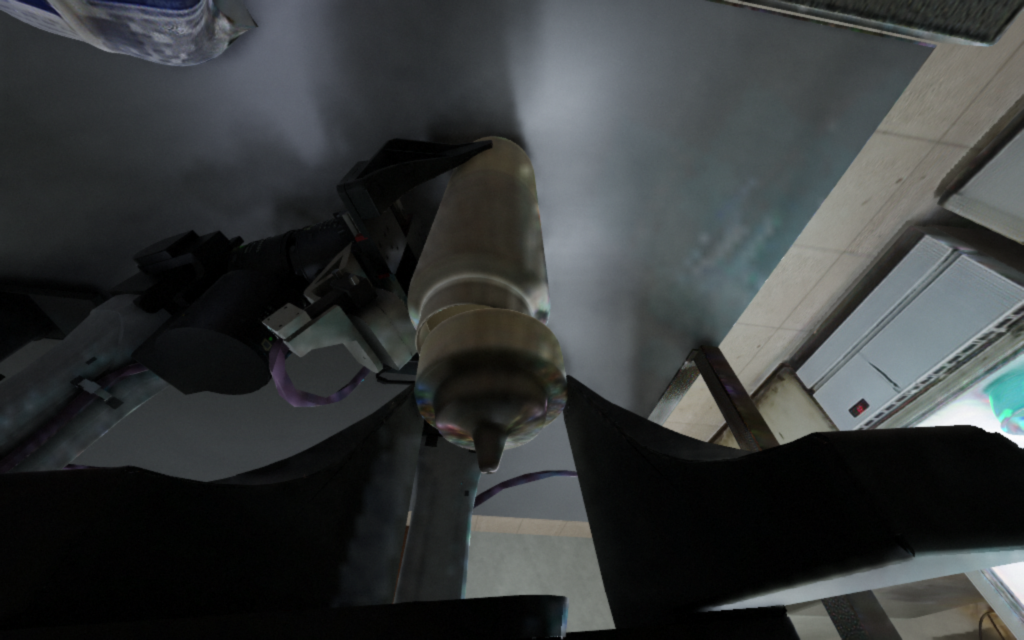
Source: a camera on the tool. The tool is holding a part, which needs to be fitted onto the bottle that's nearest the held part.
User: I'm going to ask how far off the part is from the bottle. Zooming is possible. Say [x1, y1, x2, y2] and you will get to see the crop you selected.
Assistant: [370, 200, 650, 480]
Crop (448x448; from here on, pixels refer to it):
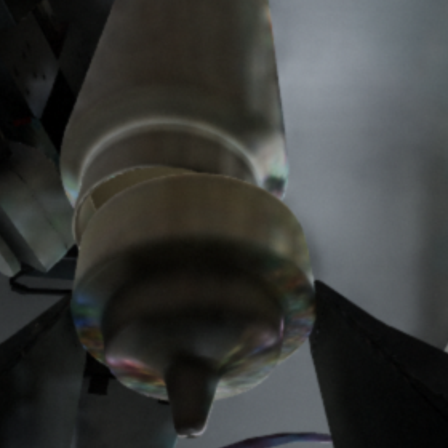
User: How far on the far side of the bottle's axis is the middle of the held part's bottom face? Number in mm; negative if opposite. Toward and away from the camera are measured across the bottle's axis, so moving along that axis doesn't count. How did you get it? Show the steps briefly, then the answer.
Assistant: Leading end at (194, 257), bottle at (167, 238)
Gap along the axis ≈ 9.0 mm
Pushed straight on, it lands at (196, 233)
Its miss has a component of 7.2 px towards the camera
Scale that way ≈ 2.55 px/mm
Offset = 7.2 / 2.55 = 2.8 mm
So: -2.8
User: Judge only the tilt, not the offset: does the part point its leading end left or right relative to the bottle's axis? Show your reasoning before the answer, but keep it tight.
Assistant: Leading end at (194, 257)
30 mm back along its center line: (195, 358)
If it were straight, that would be at (188, 357)
The difference has a component of 7.5 px right
At about 4.47 px/mm, that's 7.5 / 4.47 = 1.7 mm
Its back end leans asin(1.7 / 30) = 3° that way, so its leading end points left
So: left
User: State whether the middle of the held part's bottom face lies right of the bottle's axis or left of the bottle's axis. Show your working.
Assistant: Leading end at (194, 257), bottle at (167, 238)
Gap along the axis ≈ 9.0 mm
Pushed straight on, it lands at (196, 233)
Its miss has a component of 27.9 px right
Scale that way ≈ 3.63 px/mm
Offset = 27.9 / 3.63 = 7.7 mm
So: right
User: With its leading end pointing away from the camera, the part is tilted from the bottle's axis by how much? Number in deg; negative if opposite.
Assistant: 0
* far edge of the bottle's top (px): (163, 299)
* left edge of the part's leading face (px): (80, 253)
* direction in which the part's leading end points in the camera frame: [-0.05, -0.66, 0.75]
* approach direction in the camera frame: [0.00, -0.65, 0.76]
